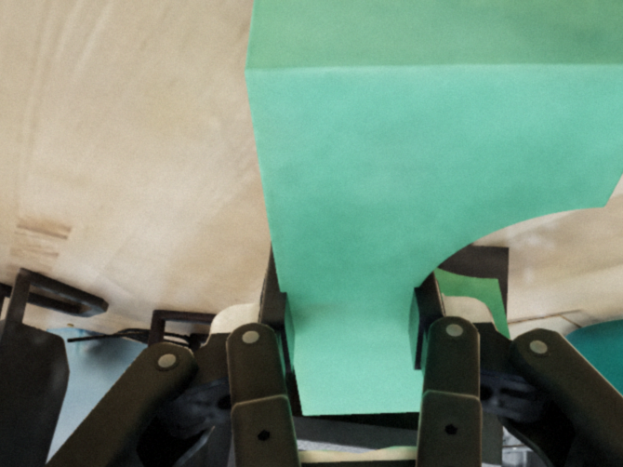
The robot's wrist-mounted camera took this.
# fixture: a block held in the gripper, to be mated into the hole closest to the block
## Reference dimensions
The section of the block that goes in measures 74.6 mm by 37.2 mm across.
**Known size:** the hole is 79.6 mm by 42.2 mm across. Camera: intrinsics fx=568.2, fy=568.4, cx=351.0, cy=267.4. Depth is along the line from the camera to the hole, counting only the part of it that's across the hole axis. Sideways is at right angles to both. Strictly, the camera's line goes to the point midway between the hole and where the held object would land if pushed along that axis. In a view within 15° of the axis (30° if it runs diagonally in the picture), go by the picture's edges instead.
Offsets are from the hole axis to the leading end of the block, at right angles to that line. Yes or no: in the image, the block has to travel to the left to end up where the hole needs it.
Yes
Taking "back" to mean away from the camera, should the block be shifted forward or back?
back
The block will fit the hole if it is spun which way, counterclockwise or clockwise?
clockwise
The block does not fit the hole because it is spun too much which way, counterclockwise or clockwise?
counterclockwise
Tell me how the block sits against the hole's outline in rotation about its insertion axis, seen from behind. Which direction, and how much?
Counterclockwise, 11 degrees
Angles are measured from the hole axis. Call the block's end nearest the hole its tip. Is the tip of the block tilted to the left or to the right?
The tip is tilted to the left.
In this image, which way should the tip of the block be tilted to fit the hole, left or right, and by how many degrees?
Right, 14 degrees
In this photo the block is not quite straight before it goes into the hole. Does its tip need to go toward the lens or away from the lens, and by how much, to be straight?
Away from the lens, 6°
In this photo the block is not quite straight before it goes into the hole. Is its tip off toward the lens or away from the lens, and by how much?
Toward the lens, 6°
